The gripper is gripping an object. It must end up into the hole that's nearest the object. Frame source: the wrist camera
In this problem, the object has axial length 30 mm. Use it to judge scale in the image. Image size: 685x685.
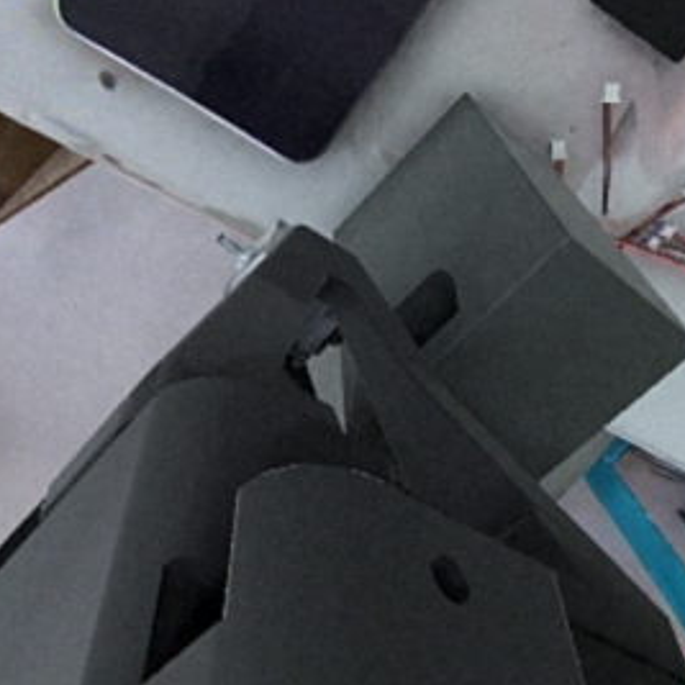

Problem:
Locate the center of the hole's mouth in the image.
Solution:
[414, 319]

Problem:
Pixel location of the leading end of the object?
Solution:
[346, 329]

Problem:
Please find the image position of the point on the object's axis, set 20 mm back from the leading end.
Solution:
[262, 268]

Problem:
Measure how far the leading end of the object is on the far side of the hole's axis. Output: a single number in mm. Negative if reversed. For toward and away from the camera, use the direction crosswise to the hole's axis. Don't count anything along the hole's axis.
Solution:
0

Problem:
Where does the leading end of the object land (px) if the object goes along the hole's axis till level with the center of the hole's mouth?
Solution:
[386, 358]

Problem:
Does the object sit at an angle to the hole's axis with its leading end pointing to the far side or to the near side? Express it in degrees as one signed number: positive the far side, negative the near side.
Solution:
-5

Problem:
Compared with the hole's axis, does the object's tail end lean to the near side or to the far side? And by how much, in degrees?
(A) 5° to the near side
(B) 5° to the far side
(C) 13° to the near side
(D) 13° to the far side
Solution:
B

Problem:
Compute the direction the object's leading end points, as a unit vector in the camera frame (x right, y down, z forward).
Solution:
[0.79, 0.60, 0.12]

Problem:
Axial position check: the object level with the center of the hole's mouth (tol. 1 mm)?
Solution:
no
